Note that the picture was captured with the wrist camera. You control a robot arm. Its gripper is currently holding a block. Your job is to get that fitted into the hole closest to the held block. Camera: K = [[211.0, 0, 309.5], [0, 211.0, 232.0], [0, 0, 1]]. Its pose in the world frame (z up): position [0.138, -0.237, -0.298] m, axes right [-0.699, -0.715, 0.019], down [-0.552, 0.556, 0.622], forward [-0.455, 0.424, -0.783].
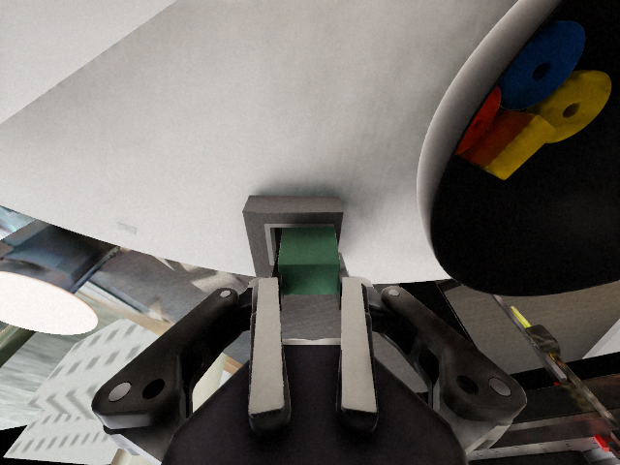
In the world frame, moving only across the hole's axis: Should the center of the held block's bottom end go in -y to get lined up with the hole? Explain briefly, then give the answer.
Move right ≈ -6.8 mm, along [-0.71, -0.70, 0.00]
Move away from the camera ≈ 4.8 mm, along [-0.70, 0.71, 0.00]
y: -6.8 × -0.7 + 4.8 × 0.71 = 8.2 mm
Final answer: No

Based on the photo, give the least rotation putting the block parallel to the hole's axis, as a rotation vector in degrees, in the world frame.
[1, 1, 0]

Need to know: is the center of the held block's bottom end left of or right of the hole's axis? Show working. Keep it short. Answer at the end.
Leading end at (308, 242), hole at (299, 246)
Gap along the axis ≈ 0.9 mm
Pushed straight in, it lands at (308, 241)
Its miss has a component of 8.9 px right
Scale that way ≈ 1.3 px/mm
Offset = 8.9 / 1.3 = 6.8 mm
Final answer: Right

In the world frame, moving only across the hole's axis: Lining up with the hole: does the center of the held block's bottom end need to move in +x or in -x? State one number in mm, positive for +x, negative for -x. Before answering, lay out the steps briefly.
Move right ≈ -6.8 mm, along [-0.71, -0.70, 0.00]
Move away from the camera ≈ 4.8 mm, along [-0.70, 0.71, 0.00]
x: -6.8 × -0.71 + 4.8 × -0.7 = 1.5 mm
Final answer: 1.5

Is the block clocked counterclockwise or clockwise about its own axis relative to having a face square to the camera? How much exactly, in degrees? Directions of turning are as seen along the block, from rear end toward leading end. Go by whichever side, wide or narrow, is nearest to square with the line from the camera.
0°

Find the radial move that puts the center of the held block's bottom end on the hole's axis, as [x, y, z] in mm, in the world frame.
[1.5, 8.2, 0.0]

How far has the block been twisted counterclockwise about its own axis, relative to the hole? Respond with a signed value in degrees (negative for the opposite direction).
2

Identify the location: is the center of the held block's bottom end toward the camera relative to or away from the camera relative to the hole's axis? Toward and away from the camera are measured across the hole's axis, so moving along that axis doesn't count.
Toward

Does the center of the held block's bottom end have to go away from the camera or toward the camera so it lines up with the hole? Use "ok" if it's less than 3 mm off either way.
Away
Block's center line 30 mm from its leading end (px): (309, 273)
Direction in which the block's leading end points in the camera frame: [-0.02, -0.64, 0.77]
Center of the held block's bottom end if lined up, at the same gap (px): (299, 247)
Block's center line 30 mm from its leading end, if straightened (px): (309, 273)
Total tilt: 1°
